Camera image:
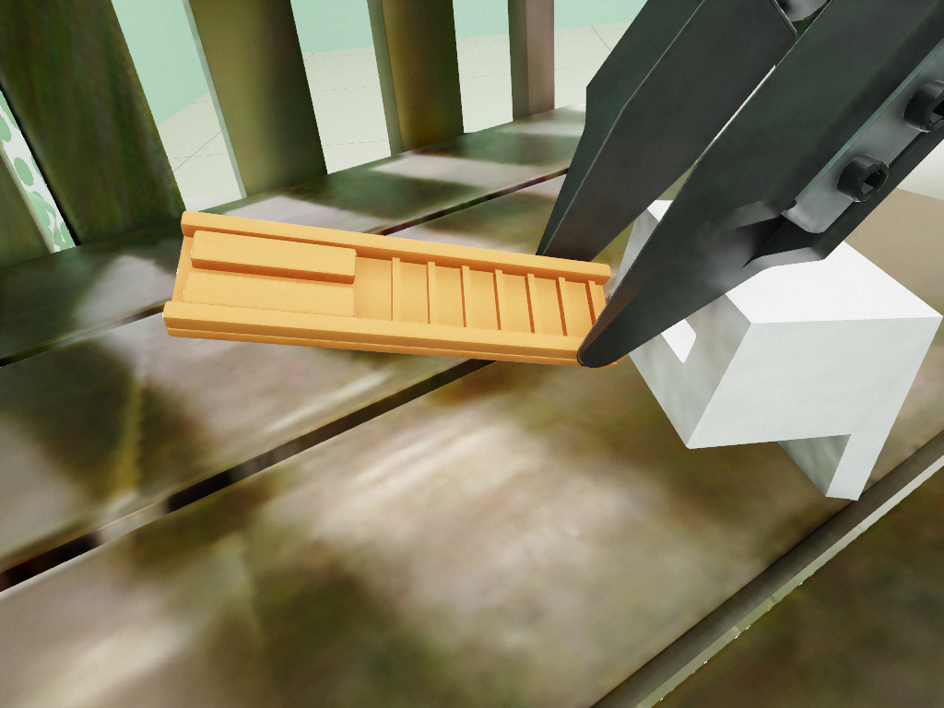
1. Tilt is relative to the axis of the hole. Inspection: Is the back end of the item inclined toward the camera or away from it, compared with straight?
The back end is inclined 2° toward the camera.
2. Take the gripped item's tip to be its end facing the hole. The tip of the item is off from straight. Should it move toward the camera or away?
toward
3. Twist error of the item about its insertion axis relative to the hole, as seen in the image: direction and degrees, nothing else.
clockwise 23°
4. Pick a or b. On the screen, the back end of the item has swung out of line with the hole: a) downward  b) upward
b
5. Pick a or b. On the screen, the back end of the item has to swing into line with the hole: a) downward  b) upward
a
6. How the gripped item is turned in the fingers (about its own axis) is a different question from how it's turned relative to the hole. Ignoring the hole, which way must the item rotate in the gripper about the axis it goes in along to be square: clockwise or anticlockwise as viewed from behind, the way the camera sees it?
anticlockwise
